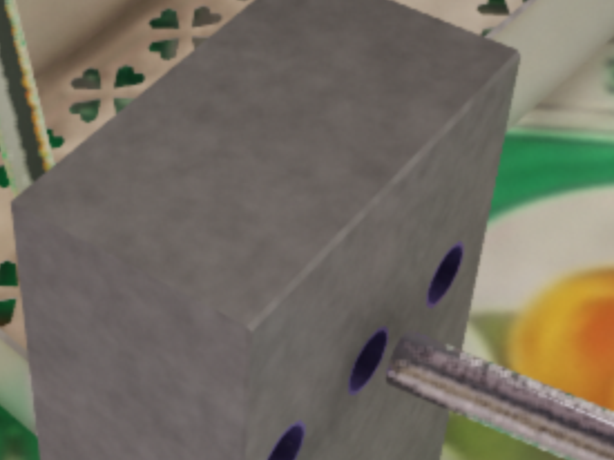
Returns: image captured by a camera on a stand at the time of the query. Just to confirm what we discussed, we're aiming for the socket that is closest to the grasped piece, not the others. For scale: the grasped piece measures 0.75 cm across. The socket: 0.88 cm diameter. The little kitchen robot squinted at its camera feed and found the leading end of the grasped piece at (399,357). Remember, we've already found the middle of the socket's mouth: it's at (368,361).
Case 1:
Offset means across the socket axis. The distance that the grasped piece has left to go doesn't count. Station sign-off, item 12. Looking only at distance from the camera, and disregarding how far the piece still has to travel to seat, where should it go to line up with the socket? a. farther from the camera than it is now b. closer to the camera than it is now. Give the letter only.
a
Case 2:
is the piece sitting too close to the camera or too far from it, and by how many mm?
too close to the camera, 4.2 mm
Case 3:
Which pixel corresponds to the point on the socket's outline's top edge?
(384,331)
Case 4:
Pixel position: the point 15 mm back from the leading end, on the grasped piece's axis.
(508,402)
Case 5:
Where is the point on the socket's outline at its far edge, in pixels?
(377,365)
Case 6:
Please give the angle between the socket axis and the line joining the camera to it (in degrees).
73
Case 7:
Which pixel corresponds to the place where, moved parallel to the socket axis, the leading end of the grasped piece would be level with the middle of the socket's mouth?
(367,341)
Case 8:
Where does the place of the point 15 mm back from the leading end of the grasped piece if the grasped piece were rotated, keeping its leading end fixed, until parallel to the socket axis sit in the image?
(504,411)
